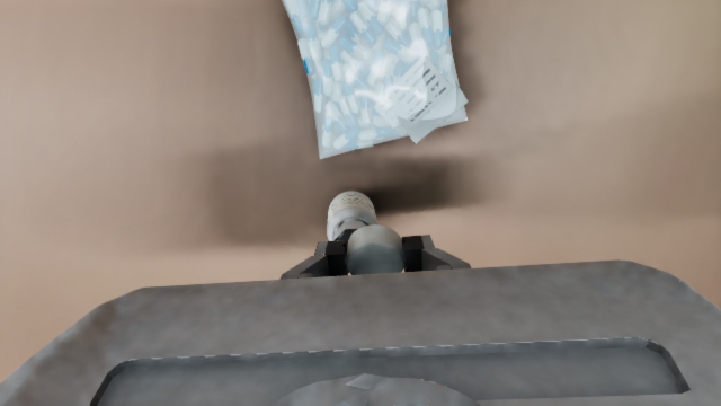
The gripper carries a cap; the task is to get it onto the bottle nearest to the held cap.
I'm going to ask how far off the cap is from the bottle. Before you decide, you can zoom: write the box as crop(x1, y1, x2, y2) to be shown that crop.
crop(310, 180, 460, 330)
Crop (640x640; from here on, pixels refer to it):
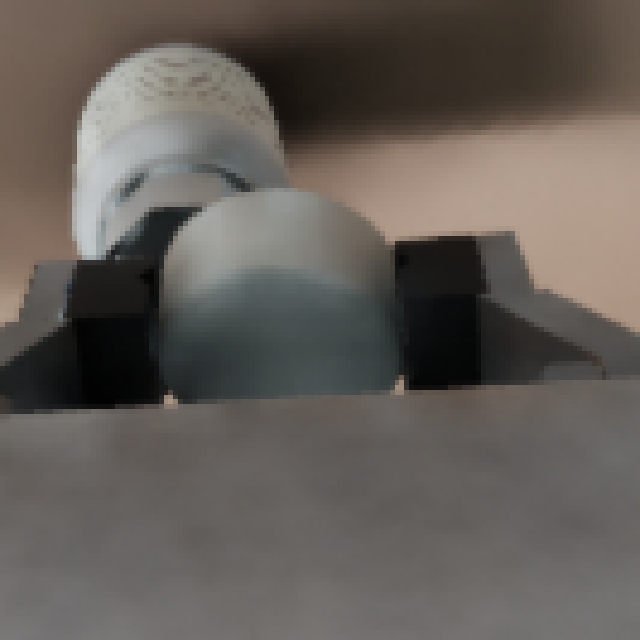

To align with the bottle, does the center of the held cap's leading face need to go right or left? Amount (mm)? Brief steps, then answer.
Leading end at (280, 278), bottle at (189, 281)
Gap along the axis ≈ 13.1 mm
Pushed straight on, it lands at (270, 231)
Its miss has a component of 86.6 px right
Scale that way ≈ 7.41 px/mm
Offset = 86.6 / 7.41 = 11.7 mm
=> 11.7 mm left

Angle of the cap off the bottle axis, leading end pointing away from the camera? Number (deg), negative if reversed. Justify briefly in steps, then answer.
If it were straight, the cap would be seen about 29° from end-on
It's seen about 43° from end-on
Its back end leans 43 - 29 = 14° farther from the camera, so its leading end points closer to the camera
=> -14

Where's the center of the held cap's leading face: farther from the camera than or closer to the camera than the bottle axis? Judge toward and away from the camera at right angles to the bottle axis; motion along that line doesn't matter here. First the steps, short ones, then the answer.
Leading end at (280, 278), bottle at (189, 281)
Gap along the axis ≈ 13.1 mm
Pushed straight on, it lands at (270, 231)
Its miss has a component of 37.8 px closer to the camera
Scale that way ≈ 6.59 px/mm
Offset = 37.8 / 6.59 = 5.7 mm
=> closer
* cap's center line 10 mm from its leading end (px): (279, 336)
